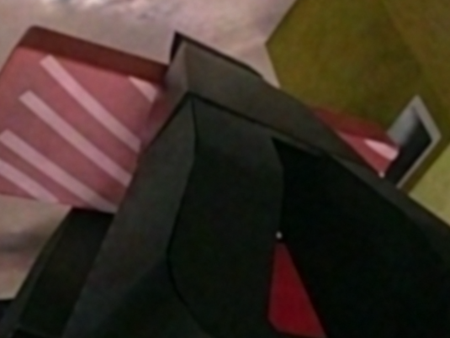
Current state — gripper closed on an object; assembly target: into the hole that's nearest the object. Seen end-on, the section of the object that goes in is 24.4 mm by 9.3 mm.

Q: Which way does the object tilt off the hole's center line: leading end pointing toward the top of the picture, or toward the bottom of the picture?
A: Up

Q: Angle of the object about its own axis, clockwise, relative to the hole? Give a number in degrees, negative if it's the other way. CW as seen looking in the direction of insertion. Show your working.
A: Across its leading end, its midline runs from [329, 231] to [390, 135]
Matched to the hole, that would run from [325, 224] to [395, 141]
So it's rolled about 9° anticlockwise
Answer: -9

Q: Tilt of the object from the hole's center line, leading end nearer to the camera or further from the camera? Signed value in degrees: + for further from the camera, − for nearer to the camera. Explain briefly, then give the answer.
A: If it were straight, the object would be seen about 53° from end-on
It's seen about 45° from end-on
Its tail end leans 53 - 45 = 8° nearer to the camera, so its leading end points further from the camera
Answer: 8

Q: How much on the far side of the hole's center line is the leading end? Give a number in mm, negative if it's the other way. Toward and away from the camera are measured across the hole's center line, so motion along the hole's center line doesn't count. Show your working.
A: Leading end at [359, 183], hole at [385, 168]
Gap along the axis ≈ 5.6 mm
Pushed straight in, it lands at [380, 190]
Its miss has a component of 1.2 px nearer to the camera
Scale that way ≈ 2.98 px/mm
Offset = 1.2 / 2.98 = 0.4 mm
Answer: -0.4
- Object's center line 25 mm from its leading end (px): [266, 163]
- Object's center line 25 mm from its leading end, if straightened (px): [258, 152]
